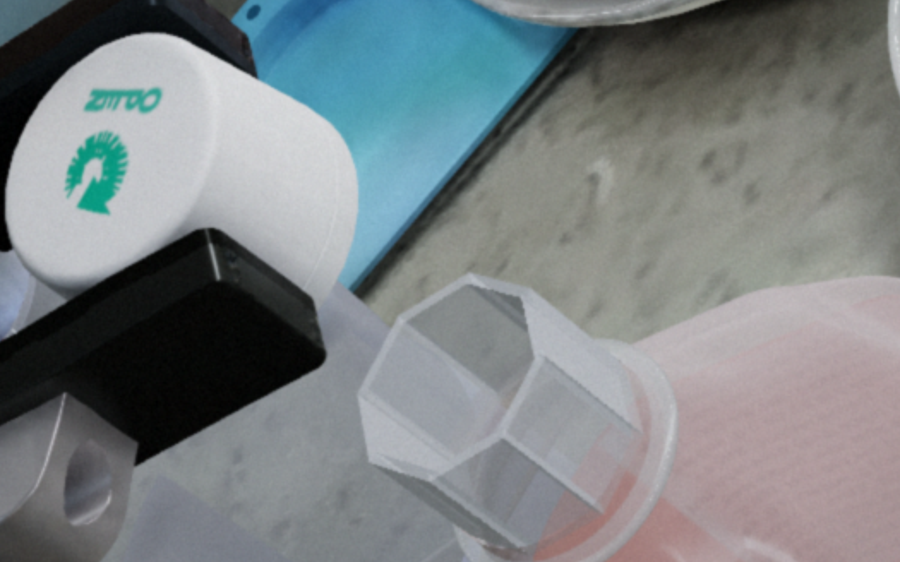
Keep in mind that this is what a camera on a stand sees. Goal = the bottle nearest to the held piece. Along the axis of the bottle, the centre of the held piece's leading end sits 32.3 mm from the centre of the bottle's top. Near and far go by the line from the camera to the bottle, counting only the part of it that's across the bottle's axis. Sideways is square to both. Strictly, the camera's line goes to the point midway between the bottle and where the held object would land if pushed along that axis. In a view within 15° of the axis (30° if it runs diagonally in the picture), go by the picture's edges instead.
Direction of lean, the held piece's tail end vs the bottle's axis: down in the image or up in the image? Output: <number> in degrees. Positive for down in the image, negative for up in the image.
4
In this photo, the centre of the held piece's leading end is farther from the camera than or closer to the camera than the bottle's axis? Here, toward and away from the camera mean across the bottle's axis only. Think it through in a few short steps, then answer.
Leading end at [241, 241], bottle at [449, 375]
Gap along the axis ≈ 32.3 mm
Pushed straight on, it lands at [417, 374]
Its miss has a component of 26.2 px farther from the camera
Scale that way ≈ 5.77 px/mm
Offset = 26.2 / 5.77 = 4.5 mm
Final answer: Farther
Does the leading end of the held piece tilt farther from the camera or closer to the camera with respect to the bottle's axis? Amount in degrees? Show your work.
Leading end at [241, 241]
20 mm back along its center line: [124, 168]
If it were straight, that would be at [123, 151]
The difference has a component of 10.0 px closer to the camera
At about 5.51 px/mm, that's 10.0 / 5.51 = 1.8 mm
Its tail end leans asin(1.8 / 20) = 5° that way, so its leading end points farther from the camera
Final answer: Farther, 5°
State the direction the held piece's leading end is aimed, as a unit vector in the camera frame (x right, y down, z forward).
[0.58, 0.40, 0.71]
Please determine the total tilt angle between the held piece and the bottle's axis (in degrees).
7°
